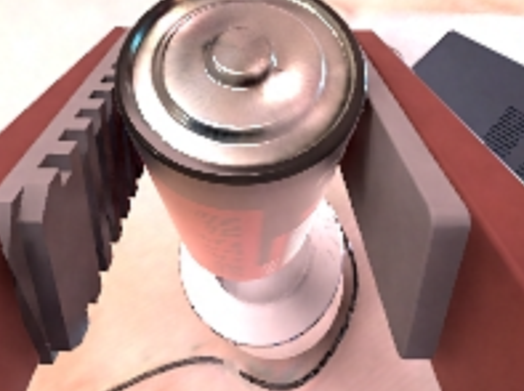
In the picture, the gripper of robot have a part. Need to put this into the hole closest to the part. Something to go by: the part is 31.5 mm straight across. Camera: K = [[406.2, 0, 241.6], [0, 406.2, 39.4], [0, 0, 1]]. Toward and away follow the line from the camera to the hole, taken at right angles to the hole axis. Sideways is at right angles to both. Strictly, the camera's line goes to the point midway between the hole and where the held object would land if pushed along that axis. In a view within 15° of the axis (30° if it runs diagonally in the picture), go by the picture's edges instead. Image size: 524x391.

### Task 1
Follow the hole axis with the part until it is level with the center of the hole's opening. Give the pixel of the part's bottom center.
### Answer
(269, 260)

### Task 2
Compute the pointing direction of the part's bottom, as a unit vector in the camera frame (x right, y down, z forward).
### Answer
[0.01, 0.63, 0.77]

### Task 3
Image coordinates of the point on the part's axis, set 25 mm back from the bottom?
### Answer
(242, 161)

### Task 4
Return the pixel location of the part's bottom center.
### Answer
(242, 204)

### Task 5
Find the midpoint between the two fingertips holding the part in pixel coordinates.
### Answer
(242, 79)

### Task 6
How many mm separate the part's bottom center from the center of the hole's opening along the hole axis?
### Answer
Unclear from this far: about 42 to 58 mm. A closer look would settle it.

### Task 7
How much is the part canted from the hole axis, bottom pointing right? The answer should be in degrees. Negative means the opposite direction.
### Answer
-7

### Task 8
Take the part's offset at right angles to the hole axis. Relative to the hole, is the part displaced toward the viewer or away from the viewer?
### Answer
Toward the viewer

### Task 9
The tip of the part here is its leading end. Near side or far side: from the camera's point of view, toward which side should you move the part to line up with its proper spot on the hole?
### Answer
Far side

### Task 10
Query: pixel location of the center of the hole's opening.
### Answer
(258, 244)

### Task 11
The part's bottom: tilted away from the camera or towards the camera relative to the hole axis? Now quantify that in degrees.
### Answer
7° away
